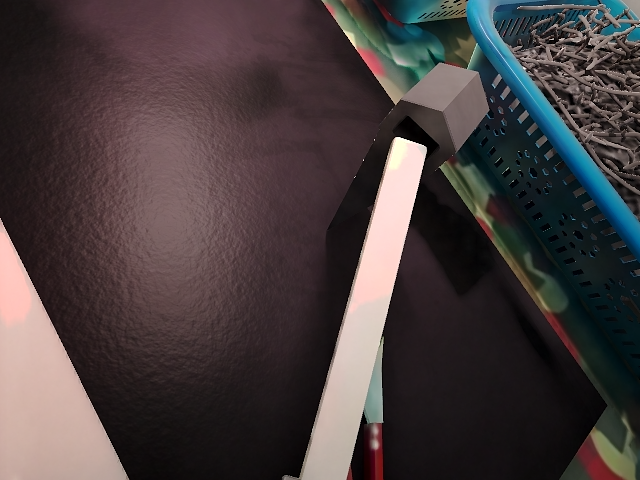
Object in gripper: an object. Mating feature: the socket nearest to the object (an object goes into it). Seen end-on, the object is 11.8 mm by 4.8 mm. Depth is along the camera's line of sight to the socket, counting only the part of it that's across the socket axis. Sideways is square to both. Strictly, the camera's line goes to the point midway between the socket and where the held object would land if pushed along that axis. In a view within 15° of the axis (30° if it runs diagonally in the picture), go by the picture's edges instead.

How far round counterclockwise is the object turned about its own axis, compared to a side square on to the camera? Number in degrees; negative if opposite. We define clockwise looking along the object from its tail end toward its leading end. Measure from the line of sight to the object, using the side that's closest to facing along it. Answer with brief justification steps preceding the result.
Across its leading end, its midline runs from [393, 138] to [426, 149]
Square to the camera, that would run from [392, 139] to [427, 147]
So it's rolled about 10° clockwise
Final answer: -10
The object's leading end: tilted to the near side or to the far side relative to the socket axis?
near side
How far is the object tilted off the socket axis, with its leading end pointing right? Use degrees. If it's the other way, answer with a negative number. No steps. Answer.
-24
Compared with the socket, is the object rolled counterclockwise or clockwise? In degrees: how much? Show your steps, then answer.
Across its leading end, its midline runs from [393, 138] to [426, 149]
Matched to the socket, that would run from [394, 136] to [424, 150]
So it's rolled about 11° counterclockwise
Final answer: counterclockwise, 11 deg
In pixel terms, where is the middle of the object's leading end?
[409, 143]
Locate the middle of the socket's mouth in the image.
[415, 138]
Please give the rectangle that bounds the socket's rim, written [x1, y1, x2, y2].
[390, 113, 442, 163]
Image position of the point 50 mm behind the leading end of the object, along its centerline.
[373, 283]
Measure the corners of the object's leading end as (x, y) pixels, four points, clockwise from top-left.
[395, 134], [428, 145], [423, 152], [391, 141]
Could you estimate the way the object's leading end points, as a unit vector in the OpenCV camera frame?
[0.28, -0.91, 0.31]
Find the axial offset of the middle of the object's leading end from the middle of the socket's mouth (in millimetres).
4.3 mm
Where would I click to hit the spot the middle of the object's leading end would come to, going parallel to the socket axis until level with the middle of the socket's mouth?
[415, 137]
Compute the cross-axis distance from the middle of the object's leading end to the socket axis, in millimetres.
0.4 mm
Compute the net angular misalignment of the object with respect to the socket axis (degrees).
29 deg
